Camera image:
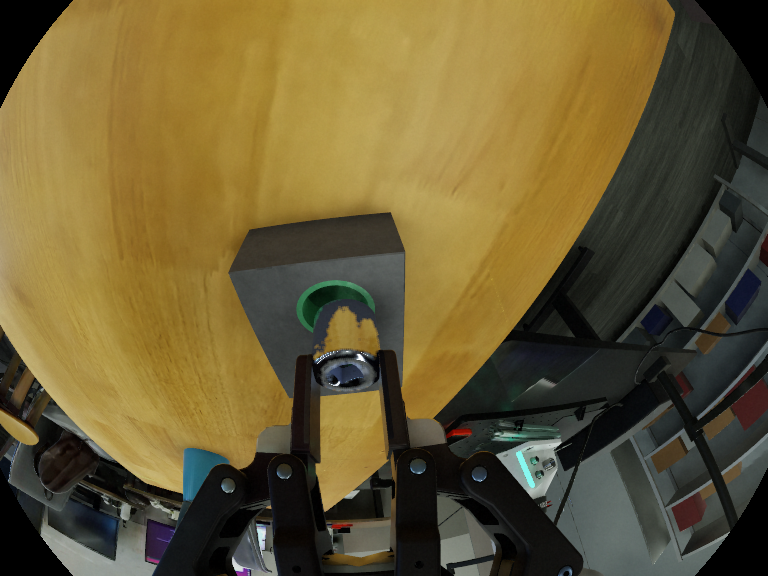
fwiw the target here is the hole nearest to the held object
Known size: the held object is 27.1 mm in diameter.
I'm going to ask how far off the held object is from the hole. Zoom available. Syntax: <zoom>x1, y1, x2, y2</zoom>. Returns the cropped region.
<zoom>280, 250, 420, 390</zoom>
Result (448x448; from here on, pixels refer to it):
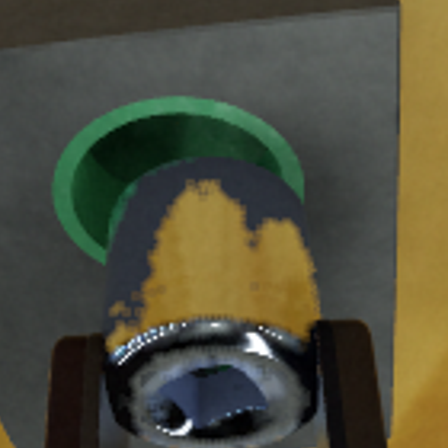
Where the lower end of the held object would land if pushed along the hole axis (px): (206, 189)
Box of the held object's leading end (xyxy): [109, 154, 307, 294]
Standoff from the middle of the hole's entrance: 8.1 mm
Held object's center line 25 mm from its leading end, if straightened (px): (217, 380)
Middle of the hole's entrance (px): (178, 197)
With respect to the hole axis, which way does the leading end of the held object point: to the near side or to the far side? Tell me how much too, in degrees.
Far side, 0.2°
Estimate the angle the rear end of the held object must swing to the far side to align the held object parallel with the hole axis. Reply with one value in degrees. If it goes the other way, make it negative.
0.2
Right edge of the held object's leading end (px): (307, 227)
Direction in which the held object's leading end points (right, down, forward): [-0.11, -0.63, 0.77]
